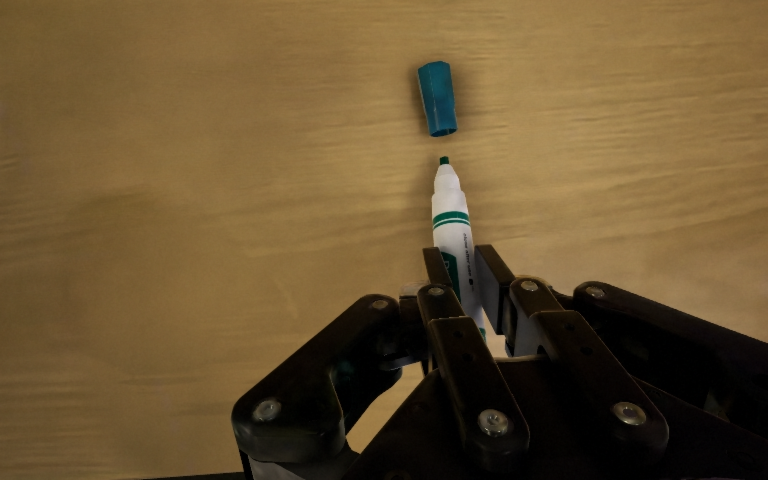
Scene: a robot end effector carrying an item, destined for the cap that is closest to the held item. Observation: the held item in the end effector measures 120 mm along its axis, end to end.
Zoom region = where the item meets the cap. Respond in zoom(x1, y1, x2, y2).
zoom(390, 100, 490, 200)
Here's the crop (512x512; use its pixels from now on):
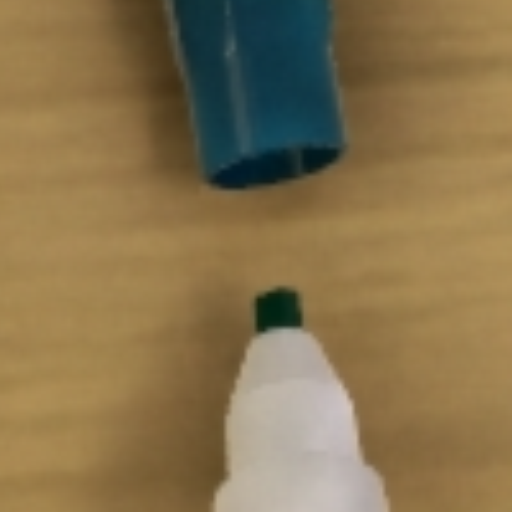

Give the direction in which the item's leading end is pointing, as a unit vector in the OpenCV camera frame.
[-0.02, -0.91, 0.42]

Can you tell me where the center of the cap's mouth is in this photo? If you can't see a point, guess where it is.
(275, 167)

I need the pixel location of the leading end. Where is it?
(279, 287)

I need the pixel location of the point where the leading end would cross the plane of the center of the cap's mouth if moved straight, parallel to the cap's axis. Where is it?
(259, 171)

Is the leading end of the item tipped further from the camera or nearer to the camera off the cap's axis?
Further

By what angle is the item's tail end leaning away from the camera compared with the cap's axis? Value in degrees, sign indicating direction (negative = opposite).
-26

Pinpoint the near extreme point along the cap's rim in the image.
(272, 151)

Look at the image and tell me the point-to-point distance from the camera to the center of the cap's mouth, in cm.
20.9 cm

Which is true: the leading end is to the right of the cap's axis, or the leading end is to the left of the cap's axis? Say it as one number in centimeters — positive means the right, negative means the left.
-0.16

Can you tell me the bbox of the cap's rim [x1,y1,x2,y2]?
[209, 145, 341, 187]

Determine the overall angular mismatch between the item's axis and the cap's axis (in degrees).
26
